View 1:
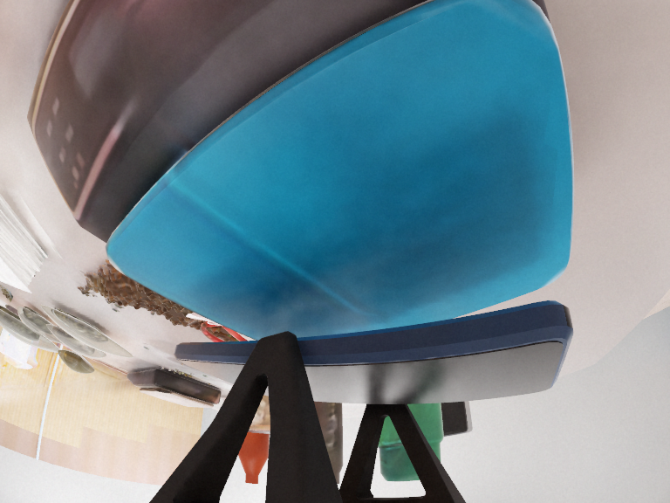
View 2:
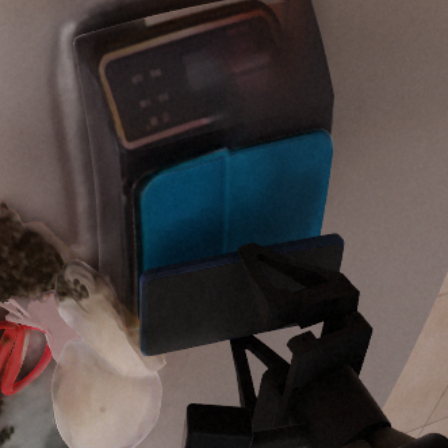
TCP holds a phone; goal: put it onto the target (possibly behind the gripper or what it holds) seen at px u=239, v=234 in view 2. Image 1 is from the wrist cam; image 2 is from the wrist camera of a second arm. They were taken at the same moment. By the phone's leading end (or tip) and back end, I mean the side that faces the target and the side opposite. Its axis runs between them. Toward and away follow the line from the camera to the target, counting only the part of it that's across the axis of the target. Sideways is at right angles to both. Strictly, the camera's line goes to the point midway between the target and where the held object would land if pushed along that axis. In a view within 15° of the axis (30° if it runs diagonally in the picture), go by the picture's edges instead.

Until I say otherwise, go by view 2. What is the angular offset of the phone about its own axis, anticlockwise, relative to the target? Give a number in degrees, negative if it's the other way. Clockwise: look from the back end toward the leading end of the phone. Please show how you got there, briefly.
Across its leading end, its midline runs from (138, 311) to (333, 272)
Matched to the target, that would run from (138, 312) to (333, 272)
So it's rolled about 0°
Answer: 0
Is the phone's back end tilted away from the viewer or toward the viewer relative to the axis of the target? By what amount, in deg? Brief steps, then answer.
If it were straight, the phone would be seen about 57° from end-on
It's seen about 50° from end-on
Its back end leans 57 - 50 = 7° toward the viewer, so its leading end points away from the viewer
Answer: toward, 7 deg
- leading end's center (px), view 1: (343, 368)
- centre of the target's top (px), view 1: (346, 274)
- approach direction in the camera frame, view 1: [0.00, -0.79, 0.61]
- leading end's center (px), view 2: (241, 290)
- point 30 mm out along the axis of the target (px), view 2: (262, 261)
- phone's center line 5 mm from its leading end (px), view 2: (244, 295)
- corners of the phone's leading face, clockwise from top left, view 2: (138, 269), (340, 230), (325, 311), (138, 350)
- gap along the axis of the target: 29.2 mm
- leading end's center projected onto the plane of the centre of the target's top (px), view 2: (220, 263)
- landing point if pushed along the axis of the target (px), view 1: (343, 307)
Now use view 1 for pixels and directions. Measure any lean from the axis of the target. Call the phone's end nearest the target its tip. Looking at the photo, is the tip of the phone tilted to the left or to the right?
To the right.
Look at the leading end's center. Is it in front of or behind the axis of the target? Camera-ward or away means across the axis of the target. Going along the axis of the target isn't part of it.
behind
